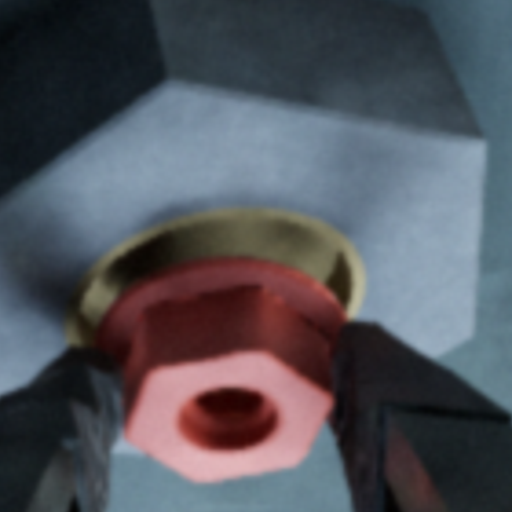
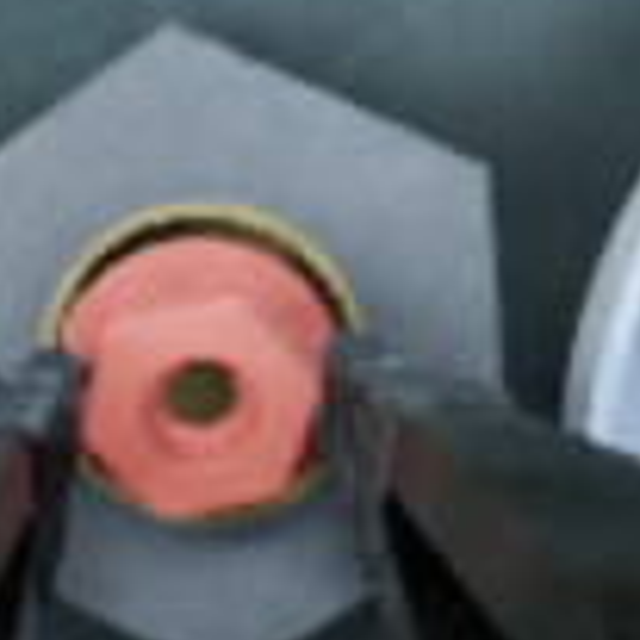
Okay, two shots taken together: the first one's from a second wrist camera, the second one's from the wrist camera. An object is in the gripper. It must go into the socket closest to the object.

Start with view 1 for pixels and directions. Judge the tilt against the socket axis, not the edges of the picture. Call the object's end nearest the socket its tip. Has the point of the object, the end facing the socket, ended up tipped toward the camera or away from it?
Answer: Away from it
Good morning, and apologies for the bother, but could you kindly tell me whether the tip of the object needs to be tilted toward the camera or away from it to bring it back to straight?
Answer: Toward
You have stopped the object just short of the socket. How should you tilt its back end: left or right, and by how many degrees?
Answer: Right, 7°
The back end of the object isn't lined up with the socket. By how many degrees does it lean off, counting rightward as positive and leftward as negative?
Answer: -7°
